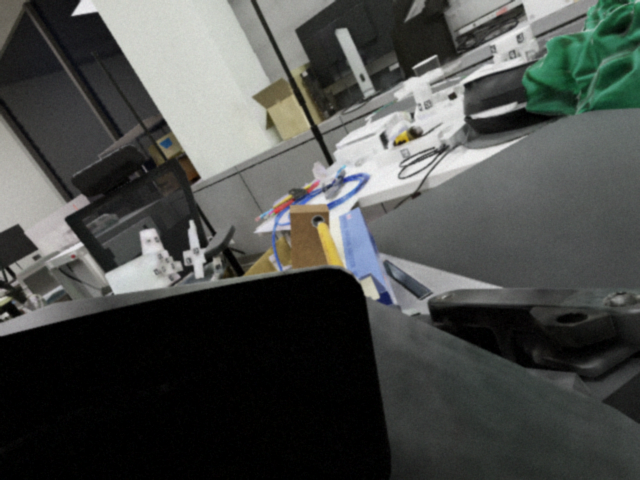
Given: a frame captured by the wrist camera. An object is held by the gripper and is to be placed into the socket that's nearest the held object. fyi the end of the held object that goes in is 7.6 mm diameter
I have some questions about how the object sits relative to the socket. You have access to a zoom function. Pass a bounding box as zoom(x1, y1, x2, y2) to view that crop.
zoom(280, 190, 380, 290)
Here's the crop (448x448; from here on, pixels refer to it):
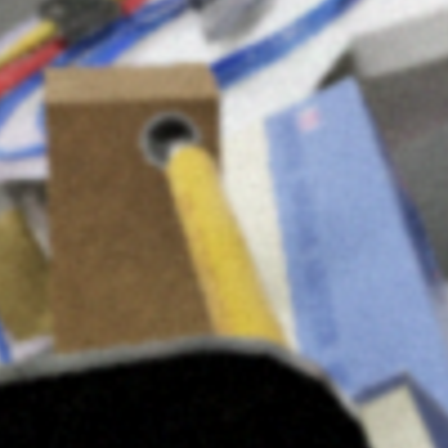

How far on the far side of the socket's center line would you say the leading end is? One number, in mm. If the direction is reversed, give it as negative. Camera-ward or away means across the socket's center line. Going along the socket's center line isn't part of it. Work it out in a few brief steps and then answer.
Leading end at (184, 152), socket at (170, 140)
Gap along the axis ≈ 17.0 mm
Pushed straight in, it lands at (177, 127)
Its miss has a component of 11.1 px towards the camera
Scale that way ≈ 5.52 px/mm
Offset = 11.1 / 5.52 = 2.0 mm
Final answer: -2.0

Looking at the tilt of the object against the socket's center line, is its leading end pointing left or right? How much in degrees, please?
Left, 1 degree

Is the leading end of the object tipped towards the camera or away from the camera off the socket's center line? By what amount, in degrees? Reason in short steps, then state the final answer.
If it were straight, the object would be seen about 16° from end-on
It's seen about 14° from end-on
Its back end leans 16 - 14 = 2° towards the camera, so its leading end points away from the camera
Final answer: Away, 2 degrees

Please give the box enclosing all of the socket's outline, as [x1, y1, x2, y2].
[146, 117, 194, 164]

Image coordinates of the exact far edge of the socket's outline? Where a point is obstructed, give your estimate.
(176, 163)

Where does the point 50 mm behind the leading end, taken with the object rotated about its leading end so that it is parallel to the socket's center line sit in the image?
(212, 246)
